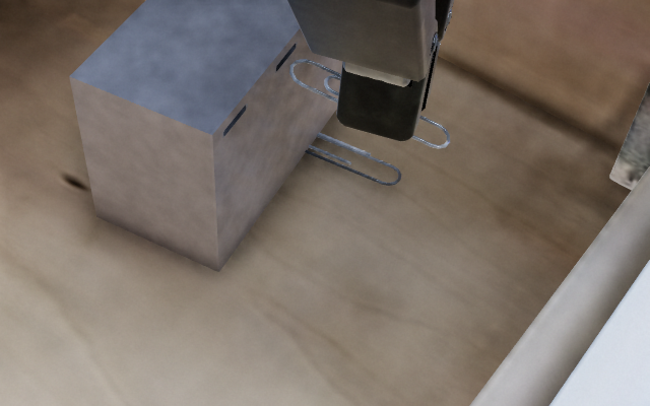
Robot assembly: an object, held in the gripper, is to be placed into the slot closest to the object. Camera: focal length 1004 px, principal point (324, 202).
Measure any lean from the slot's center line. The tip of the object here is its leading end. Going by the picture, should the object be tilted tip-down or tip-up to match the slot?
tip-down

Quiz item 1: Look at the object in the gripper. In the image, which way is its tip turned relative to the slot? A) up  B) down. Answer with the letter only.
A

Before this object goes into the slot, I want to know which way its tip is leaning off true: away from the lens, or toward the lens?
Toward the lens

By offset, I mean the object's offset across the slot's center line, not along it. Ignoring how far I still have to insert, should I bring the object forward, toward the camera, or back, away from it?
I should bring it forward.

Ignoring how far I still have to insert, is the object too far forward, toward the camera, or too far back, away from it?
It's too far back.

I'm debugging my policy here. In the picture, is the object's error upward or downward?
Downward

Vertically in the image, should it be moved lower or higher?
Higher

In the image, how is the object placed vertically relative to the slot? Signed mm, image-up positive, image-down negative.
-1.7 mm
